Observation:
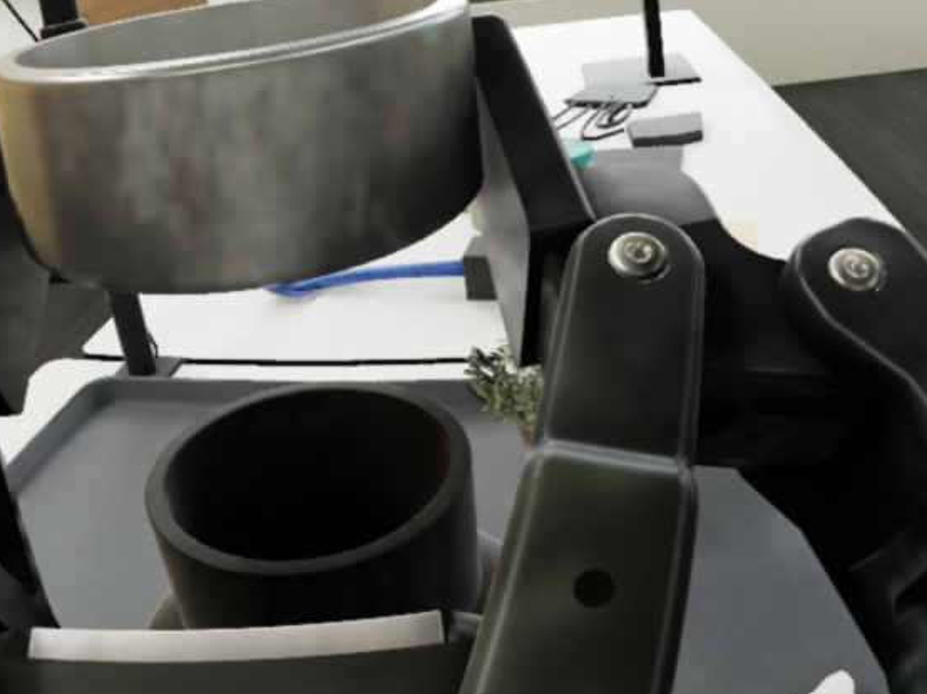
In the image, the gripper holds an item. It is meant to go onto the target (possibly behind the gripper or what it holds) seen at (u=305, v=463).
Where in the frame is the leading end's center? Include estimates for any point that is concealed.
(252, 200)
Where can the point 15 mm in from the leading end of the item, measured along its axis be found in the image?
(234, 80)
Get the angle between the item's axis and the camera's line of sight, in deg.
72°
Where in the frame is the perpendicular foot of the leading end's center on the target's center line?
(252, 185)
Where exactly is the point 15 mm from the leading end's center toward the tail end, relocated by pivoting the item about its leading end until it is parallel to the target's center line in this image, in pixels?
(230, 80)
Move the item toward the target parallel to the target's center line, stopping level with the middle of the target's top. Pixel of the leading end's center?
(308, 487)
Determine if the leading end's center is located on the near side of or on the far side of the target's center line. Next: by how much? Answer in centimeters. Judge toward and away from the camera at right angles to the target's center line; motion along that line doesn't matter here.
near side, 0.60 cm
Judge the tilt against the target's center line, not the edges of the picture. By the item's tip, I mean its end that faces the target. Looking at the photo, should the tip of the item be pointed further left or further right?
It should be pointed further right.
